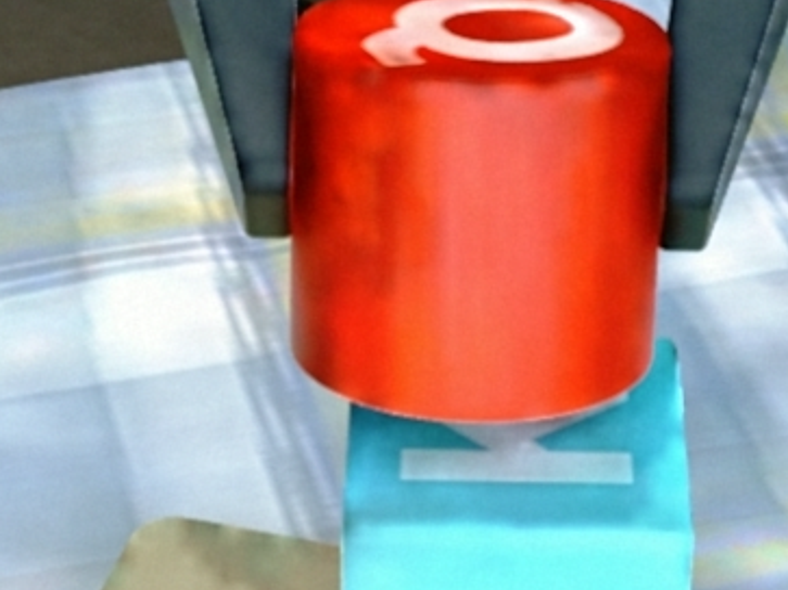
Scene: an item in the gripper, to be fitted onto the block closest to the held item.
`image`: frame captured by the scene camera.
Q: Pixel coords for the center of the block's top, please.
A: (515, 428)
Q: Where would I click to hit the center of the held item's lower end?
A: (470, 353)
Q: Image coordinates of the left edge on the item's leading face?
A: (289, 346)
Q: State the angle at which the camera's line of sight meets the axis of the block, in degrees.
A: 53°
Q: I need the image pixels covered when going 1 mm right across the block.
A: 11.7
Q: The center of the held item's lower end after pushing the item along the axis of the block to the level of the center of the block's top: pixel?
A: (469, 429)
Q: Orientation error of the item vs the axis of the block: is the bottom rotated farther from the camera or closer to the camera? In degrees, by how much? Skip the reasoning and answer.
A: closer, 13°
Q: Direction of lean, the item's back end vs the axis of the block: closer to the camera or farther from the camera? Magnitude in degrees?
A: farther, 13°
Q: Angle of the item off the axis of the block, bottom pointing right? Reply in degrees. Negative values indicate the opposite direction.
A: -1
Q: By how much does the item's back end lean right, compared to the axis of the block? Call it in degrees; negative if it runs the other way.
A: 1
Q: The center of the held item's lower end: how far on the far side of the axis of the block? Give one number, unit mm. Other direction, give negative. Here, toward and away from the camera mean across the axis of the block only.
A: 0
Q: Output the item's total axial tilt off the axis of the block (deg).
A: 13°
